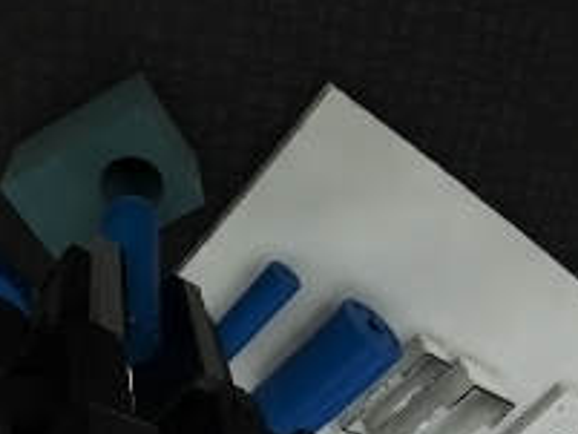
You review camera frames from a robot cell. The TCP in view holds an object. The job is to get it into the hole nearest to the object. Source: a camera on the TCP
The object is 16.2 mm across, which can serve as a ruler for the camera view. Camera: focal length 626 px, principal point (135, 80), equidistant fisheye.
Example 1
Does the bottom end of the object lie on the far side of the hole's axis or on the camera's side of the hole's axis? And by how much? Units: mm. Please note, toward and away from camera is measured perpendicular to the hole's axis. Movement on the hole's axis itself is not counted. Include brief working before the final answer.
Leading end at (130, 217), hole at (131, 186)
Gap along the axis ≈ 11.8 mm
Pushed straight in, it lands at (130, 197)
Its miss has a component of 11.6 px away from the camera
Scale that way ≈ 2.92 px/mm
Offset = 11.6 / 2.92 = 4.0 mm
Answer: far side, 4.0 mm

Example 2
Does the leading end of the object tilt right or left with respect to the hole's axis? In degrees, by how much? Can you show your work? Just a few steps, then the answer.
Leading end at (130, 217)
20 mm back along its center line: (127, 261)
If it were straight, that would be at (128, 255)
The difference has a component of 0.6 px left
At about 3.87 px/mm, that's 0.6 / 3.87 = 0.2 mm
Its tail end leans asin(0.2 / 20) = 1° that way, so its leading end points right
Answer: right, 1°

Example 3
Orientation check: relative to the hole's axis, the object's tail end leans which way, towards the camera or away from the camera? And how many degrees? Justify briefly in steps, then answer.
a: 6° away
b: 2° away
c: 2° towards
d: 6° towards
If it were straight, the object would be seen about 30° from end-on
It's seen about 36° from end-on
Its tail end leans 36 - 30 = 6° away from the camera, so its leading end points towards the camera
Answer: a
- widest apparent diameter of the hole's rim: 66 px
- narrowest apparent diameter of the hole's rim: 58 px
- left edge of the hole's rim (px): (98, 185)
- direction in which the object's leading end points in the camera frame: [0.02, -0.40, 0.92]
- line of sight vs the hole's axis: 27°
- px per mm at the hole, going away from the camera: 2.9
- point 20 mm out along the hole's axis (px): (129, 219)
